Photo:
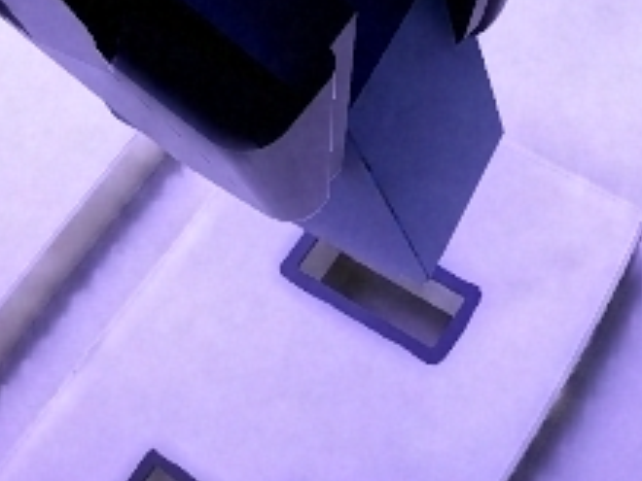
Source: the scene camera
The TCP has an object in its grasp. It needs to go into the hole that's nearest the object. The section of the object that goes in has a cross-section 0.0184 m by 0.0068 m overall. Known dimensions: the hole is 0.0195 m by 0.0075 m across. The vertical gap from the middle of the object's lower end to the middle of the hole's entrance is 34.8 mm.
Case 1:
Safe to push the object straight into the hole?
Not yet. Swing the object's back end 5.9° left and 12.0° farther from the camera, pivoting on its leading end. Twist it 4.7° clockwise, as seen from its back end. Shift the object 3.6 mm right and 4.1 mm farther from the camera. Then guide it straight in.
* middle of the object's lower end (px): (306, 179)
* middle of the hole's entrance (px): (379, 281)
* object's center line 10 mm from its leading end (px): (303, 124)
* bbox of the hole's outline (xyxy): [295, 218, 467, 350]
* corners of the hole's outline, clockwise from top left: (330, 218), (467, 296), (433, 350), (295, 267)
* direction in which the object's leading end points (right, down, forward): [0.08, 0.35, 0.94]
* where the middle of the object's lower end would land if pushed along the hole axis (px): (358, 322)
